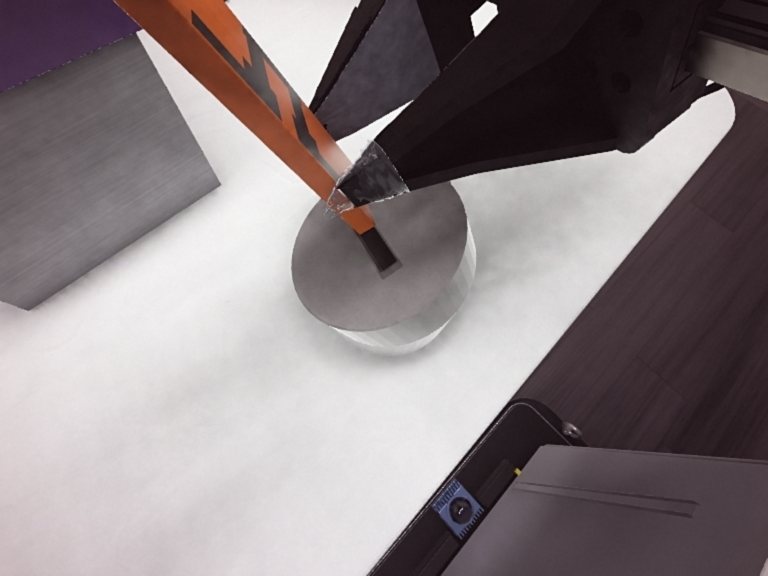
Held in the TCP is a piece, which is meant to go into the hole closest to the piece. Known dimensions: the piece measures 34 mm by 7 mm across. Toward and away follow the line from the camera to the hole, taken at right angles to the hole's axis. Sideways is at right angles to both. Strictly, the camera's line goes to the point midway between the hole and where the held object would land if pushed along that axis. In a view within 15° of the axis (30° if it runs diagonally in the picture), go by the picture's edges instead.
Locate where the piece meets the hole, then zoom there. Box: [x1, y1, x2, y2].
[110, 0, 490, 380]
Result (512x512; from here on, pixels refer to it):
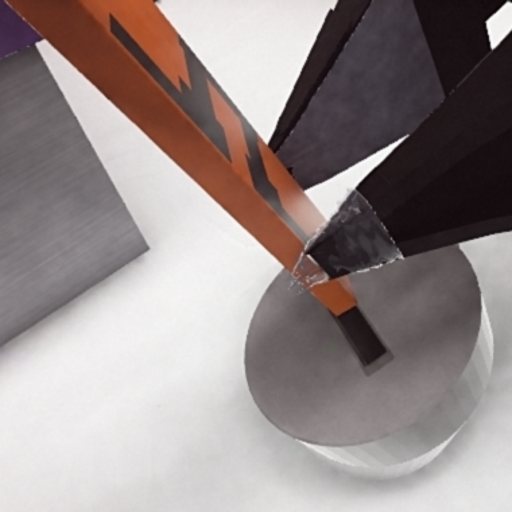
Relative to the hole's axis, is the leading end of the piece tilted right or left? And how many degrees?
Right, 5°
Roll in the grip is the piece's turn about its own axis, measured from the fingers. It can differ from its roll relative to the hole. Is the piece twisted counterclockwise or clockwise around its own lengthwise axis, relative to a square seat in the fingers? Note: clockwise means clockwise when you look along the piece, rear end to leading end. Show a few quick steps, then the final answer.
Across its leading end, its midline runs from (321, 272) to (342, 259)
Square in the fingers, that would run from (322, 274) to (341, 258)
So it's rolled about 14° clockwise
So: Clockwise
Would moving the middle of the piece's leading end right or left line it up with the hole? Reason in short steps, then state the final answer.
Leading end at (331, 266), hole at (351, 322)
Gap along the axis ≈ 27.6 mm
Pushed straight in, it lands at (367, 315)
Its miss has a component of 16.5 px right
Scale that way ≈ 2.97 px/mm
Offset = 16.5 / 2.97 = 5.6 mm
So: Left
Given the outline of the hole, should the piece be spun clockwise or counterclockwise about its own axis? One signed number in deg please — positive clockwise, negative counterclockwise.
-11
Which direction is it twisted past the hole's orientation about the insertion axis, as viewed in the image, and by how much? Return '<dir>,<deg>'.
clockwise,11
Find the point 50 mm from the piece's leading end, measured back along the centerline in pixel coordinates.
(203, 122)
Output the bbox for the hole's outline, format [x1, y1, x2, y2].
[319, 281, 387, 367]
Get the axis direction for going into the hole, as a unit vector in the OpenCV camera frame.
[0.36, 0.37, 0.85]
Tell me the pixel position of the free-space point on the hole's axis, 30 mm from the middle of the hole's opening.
(309, 270)
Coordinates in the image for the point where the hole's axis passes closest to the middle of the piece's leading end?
(313, 274)
